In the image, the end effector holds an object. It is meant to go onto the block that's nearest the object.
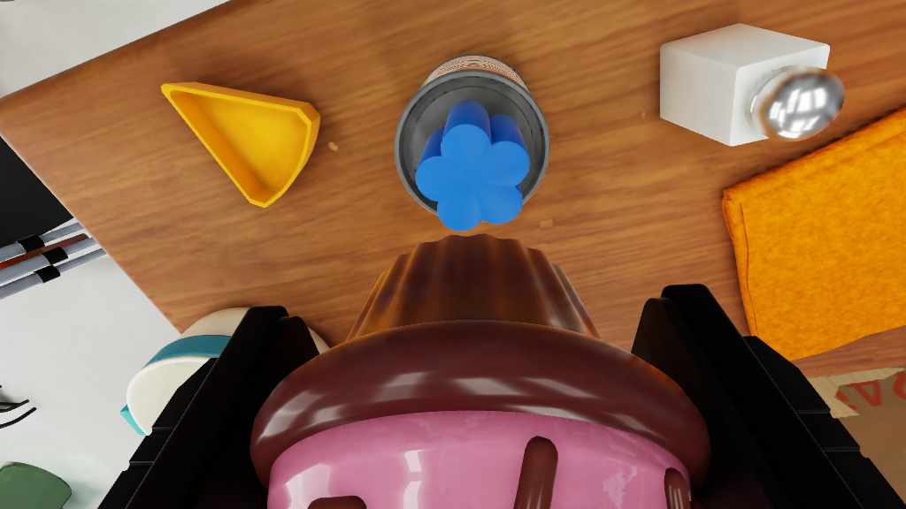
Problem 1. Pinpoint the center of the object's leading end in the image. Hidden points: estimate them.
(472, 304)
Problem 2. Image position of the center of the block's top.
(473, 182)
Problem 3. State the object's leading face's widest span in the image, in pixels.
197 px
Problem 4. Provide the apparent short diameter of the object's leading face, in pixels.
128 px
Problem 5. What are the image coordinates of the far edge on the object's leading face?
(470, 358)
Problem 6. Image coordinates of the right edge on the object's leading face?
(571, 305)
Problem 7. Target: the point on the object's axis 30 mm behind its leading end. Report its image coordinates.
(475, 505)
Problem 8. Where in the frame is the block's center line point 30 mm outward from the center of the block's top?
(472, 226)
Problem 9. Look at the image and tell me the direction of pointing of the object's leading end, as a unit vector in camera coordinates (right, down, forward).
[0.03, -0.68, 0.73]
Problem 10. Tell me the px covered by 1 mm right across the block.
3.0
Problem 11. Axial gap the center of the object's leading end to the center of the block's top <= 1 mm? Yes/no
no
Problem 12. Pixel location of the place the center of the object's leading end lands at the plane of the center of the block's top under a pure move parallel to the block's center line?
(474, 162)
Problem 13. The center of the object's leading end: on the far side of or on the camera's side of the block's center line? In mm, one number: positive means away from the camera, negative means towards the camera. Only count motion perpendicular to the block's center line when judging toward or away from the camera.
-6.8
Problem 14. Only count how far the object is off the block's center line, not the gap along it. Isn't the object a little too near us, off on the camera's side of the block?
Yes
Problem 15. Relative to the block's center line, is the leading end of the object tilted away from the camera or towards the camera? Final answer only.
towards
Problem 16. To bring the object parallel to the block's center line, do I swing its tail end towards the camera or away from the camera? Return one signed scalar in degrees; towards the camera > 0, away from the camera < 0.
10.4
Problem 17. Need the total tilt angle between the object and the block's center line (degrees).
10.5°
